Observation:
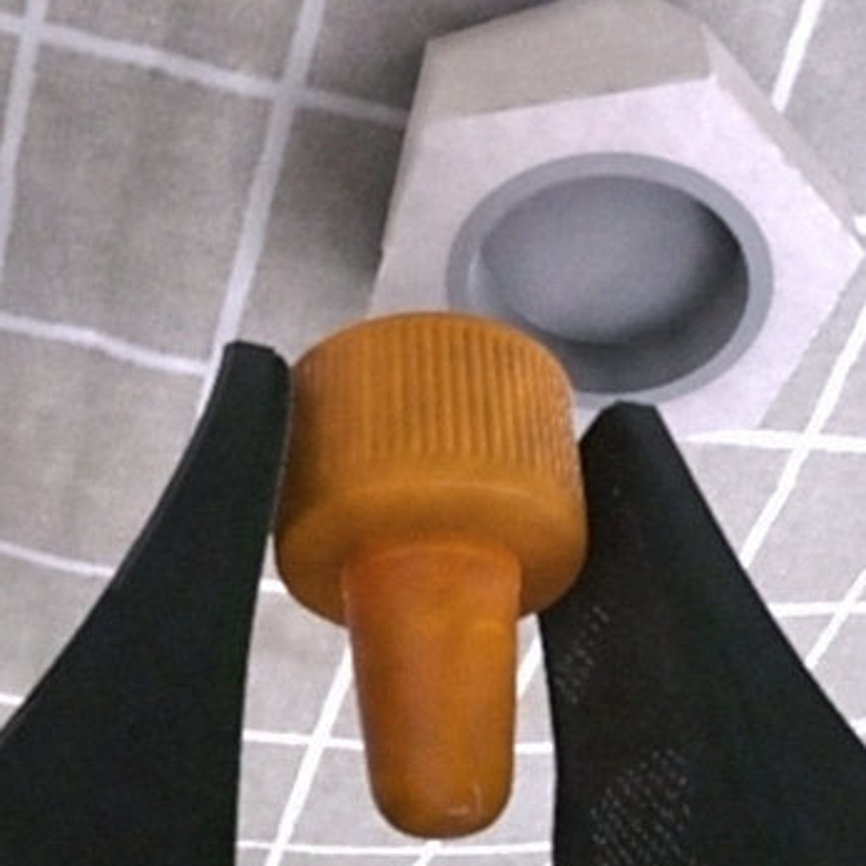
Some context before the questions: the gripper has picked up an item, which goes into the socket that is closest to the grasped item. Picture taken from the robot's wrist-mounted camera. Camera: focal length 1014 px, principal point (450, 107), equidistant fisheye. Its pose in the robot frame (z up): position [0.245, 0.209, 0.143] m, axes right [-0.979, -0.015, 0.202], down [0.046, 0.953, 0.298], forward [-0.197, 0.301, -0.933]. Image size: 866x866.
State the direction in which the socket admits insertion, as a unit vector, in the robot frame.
[-0.33, -0.19, -0.93]
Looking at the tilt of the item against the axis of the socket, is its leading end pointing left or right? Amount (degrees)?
11° left
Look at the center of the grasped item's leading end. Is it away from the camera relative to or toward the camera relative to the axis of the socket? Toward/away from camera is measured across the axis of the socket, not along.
toward
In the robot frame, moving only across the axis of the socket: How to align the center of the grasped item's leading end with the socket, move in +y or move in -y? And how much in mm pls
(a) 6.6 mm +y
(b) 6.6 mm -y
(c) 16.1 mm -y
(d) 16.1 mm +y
a
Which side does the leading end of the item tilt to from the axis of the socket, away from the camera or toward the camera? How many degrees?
3° toward
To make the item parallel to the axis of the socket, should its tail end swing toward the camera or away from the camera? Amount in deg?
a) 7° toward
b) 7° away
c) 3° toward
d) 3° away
c
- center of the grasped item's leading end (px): (423, 415)
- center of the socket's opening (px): (609, 294)
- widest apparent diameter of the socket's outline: 281 px
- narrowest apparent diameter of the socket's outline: 219 px
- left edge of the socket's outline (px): (468, 278)
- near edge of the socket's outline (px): (628, 175)
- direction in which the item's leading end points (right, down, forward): [-0.06, -0.52, 0.85]
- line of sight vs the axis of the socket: 39°
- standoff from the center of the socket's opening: 31.4 mm
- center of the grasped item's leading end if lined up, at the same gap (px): (604, 471)
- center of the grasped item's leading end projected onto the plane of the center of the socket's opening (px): (461, 244)
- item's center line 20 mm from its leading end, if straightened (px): (389, 565)
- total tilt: 12°
